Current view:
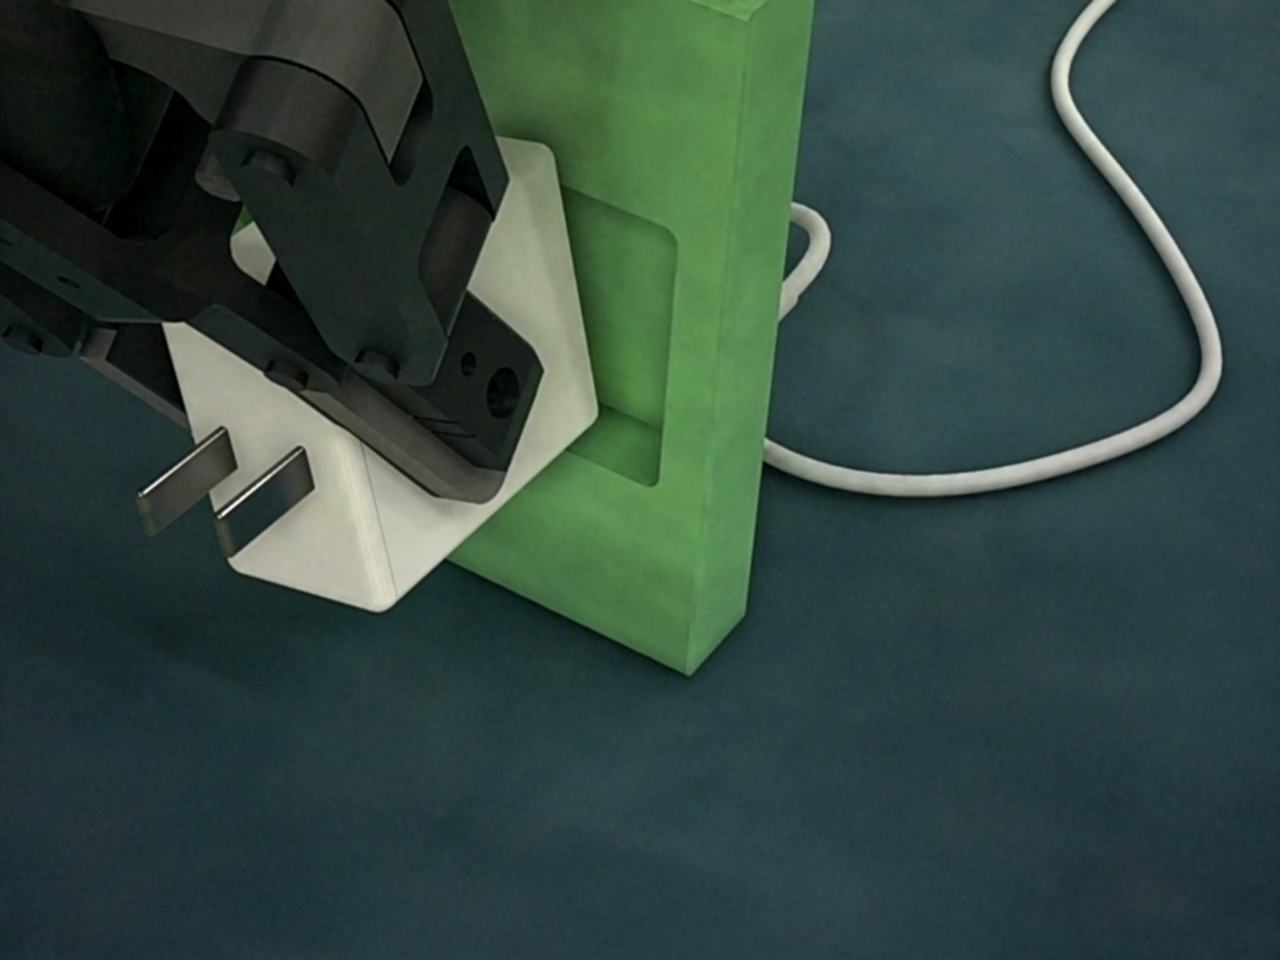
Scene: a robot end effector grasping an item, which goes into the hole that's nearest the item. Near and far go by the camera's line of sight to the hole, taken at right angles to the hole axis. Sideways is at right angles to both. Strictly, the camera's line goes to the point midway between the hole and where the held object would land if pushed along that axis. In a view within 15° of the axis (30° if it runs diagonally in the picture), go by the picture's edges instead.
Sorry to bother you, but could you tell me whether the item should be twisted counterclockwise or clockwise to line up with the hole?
Clockwise

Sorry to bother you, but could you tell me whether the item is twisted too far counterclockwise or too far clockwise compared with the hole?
Counterclockwise

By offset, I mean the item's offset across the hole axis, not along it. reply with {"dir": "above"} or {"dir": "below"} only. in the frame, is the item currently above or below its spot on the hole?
{"dir": "above"}

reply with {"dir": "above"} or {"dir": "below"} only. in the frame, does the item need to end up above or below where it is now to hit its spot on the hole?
{"dir": "below"}

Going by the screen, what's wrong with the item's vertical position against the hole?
It's high

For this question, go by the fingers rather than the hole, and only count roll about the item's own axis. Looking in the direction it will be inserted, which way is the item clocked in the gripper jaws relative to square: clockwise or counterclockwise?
Clockwise

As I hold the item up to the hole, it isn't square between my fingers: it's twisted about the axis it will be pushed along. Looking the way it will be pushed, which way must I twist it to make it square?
Counterclockwise

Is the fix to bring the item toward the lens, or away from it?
Toward the lens, 1.2 mm.
